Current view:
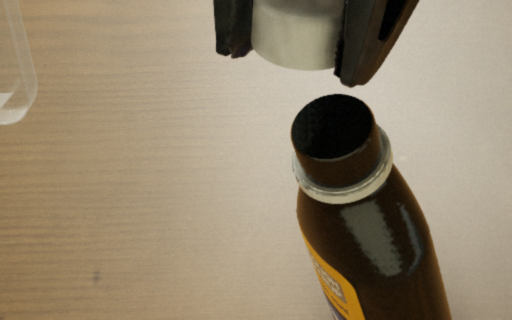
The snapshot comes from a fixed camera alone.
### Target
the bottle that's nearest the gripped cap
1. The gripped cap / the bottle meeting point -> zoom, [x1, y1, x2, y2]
[190, 0, 460, 270]
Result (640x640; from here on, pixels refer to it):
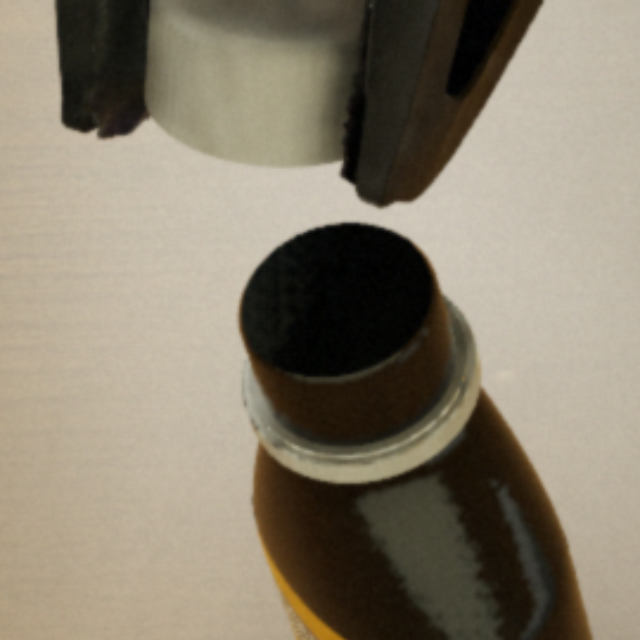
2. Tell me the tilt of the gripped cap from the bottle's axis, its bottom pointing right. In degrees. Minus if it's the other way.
-18
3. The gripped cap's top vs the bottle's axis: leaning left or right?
right
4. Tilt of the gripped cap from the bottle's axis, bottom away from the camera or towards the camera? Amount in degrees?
towards, 16 deg
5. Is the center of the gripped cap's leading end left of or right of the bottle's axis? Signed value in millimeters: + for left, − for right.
-0.1
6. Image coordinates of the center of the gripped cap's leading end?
[275, 101]
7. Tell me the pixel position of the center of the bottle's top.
[336, 299]
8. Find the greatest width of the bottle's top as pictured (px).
205 px
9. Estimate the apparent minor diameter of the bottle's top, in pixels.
158 px
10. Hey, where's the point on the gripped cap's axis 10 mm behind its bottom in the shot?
[279, 26]
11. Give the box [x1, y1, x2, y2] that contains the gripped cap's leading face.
[144, 37, 405, 168]
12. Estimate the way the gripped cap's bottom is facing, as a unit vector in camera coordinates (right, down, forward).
[-0.03, 0.83, 0.55]
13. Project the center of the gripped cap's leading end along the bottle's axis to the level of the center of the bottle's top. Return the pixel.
[336, 297]
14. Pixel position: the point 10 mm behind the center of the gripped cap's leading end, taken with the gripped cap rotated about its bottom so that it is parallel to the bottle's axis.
[257, 45]
